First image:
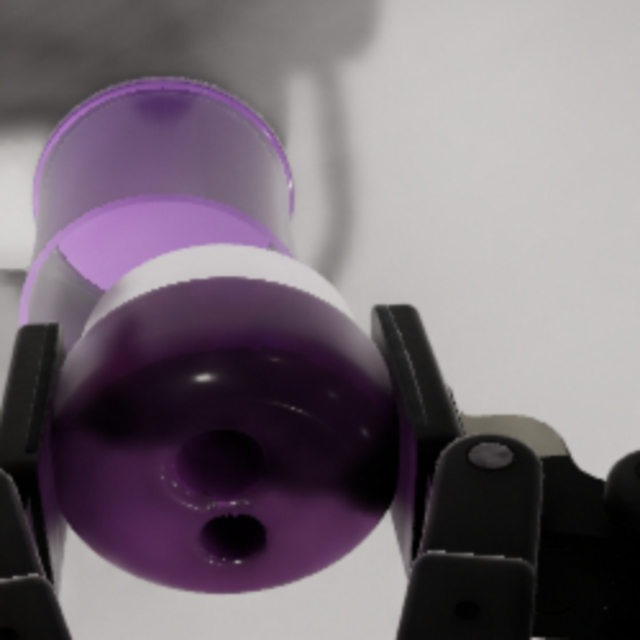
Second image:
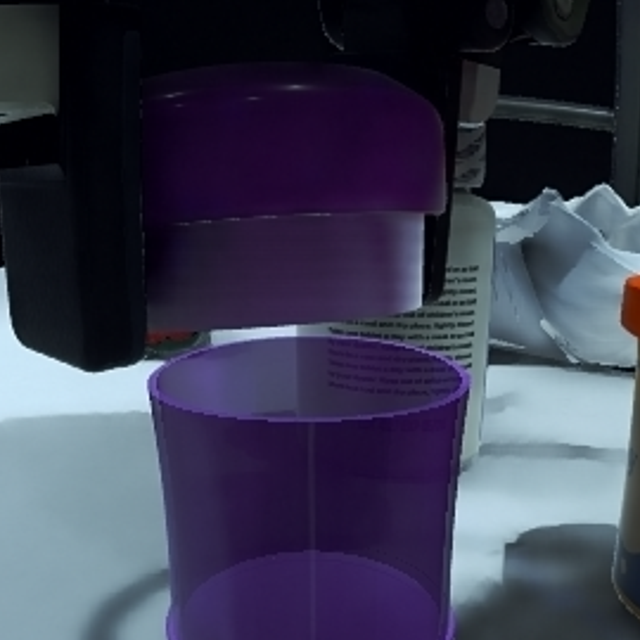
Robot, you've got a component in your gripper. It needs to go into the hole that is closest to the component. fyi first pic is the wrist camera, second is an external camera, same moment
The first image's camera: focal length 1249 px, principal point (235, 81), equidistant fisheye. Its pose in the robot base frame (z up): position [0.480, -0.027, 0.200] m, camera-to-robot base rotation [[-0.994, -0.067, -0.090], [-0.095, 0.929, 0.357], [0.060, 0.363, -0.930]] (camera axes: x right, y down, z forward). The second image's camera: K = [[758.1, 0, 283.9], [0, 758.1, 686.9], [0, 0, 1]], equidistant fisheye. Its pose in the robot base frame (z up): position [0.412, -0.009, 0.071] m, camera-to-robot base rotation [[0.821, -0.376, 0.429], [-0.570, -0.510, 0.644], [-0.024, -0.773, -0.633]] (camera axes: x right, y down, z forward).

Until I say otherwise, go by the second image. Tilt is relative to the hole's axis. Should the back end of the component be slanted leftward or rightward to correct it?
It should be slanted rightward.

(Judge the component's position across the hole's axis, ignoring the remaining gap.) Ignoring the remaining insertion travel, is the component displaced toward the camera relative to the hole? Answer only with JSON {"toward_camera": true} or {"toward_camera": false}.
{"toward_camera": true}

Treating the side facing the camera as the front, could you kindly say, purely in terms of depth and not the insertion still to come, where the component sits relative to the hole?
In front of it

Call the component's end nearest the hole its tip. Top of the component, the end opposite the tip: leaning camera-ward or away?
Away
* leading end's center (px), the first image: (220, 361)
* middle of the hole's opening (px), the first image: (165, 324)
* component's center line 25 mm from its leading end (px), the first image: (227, 482)
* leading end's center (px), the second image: (260, 305)
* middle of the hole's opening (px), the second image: (308, 370)
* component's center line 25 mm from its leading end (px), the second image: (247, 113)
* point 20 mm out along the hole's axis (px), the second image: (306, 225)
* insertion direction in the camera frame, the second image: [0.02, 0.77, 0.63]
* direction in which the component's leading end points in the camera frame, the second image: [0.06, 0.81, 0.58]
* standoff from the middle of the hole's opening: 10.1 mm
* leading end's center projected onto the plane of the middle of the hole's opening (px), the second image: (263, 380)
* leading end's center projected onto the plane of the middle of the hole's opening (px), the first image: (217, 323)
